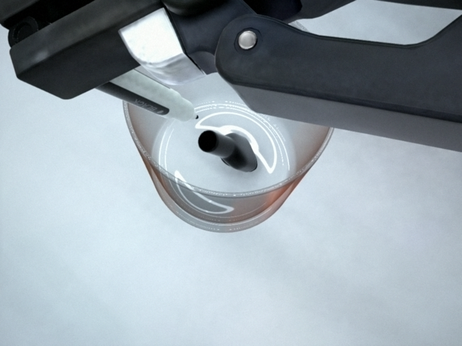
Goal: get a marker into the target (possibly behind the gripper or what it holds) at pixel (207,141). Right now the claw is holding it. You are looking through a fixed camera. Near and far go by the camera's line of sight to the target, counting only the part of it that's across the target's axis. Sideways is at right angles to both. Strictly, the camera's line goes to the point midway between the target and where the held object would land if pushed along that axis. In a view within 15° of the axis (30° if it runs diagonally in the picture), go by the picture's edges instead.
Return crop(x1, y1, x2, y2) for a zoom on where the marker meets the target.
crop(150, 70, 250, 170)
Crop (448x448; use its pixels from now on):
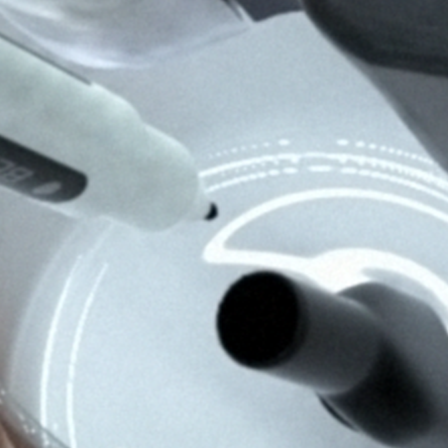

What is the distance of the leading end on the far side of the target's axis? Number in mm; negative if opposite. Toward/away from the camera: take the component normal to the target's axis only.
-1

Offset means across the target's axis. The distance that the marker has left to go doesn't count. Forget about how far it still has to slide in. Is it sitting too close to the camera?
Yes

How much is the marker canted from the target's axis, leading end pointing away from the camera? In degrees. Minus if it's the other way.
4

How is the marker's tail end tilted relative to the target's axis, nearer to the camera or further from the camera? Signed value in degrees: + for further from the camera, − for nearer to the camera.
-4

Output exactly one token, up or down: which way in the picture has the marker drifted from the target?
up

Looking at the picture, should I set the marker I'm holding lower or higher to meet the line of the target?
lower

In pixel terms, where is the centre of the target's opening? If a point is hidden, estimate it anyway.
x=258, y=318

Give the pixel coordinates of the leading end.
x=218, y=215

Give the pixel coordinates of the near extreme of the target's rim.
x=295, y=333

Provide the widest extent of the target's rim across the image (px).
87 px

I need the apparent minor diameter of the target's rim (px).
76 px

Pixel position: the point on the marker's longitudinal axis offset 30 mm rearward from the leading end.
x=67, y=143

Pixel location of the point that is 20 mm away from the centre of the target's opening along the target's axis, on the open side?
x=161, y=284

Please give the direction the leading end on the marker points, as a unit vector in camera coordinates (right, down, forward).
[0.35, 0.09, 0.93]

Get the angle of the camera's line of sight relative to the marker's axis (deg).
27 degrees

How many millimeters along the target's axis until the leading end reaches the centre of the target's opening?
17 mm

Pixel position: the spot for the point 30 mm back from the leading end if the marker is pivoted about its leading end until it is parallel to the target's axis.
x=46, y=142

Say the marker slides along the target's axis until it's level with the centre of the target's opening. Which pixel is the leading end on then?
x=299, y=250

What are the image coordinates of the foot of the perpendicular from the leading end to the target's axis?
x=175, y=289
